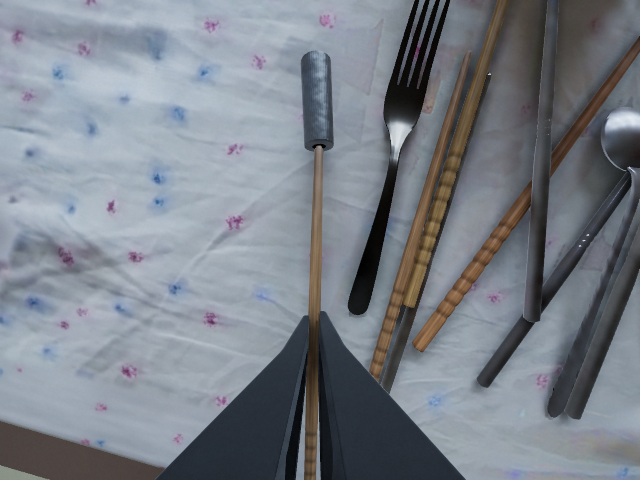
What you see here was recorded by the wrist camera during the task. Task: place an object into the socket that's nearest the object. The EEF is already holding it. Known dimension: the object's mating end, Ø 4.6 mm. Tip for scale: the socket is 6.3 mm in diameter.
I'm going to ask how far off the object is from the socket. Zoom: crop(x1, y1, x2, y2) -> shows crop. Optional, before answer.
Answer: crop(270, 110, 380, 220)
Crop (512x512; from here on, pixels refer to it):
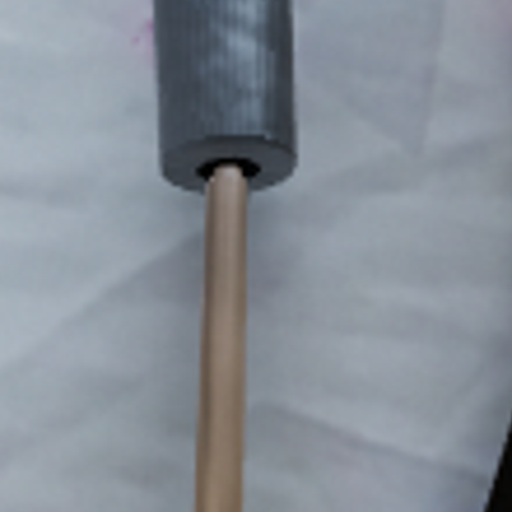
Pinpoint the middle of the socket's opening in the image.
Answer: (228,170)
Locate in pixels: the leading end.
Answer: (227,169)
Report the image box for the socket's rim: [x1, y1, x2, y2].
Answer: [196, 157, 260, 182]
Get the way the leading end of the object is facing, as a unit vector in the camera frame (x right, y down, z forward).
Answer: [0.03, -0.99, -0.16]
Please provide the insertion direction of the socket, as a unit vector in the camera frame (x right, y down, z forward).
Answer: [-0.04, -1.00, -0.08]
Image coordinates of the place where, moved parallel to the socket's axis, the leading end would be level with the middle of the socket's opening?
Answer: (227,154)
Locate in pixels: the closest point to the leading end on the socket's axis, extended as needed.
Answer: (229,185)
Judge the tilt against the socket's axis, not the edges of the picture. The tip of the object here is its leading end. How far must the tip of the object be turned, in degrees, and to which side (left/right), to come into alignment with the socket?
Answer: 4 degrees, left
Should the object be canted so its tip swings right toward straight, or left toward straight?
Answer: Left
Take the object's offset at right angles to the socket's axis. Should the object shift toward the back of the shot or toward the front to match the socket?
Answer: Toward the back
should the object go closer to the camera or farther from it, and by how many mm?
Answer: farther from the camera, 4.0 mm
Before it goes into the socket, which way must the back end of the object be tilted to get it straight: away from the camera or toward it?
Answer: The back end must be tilted 5° toward the camera.
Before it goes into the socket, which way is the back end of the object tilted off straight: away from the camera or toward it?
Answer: The back end is tilted 5° away from the camera.
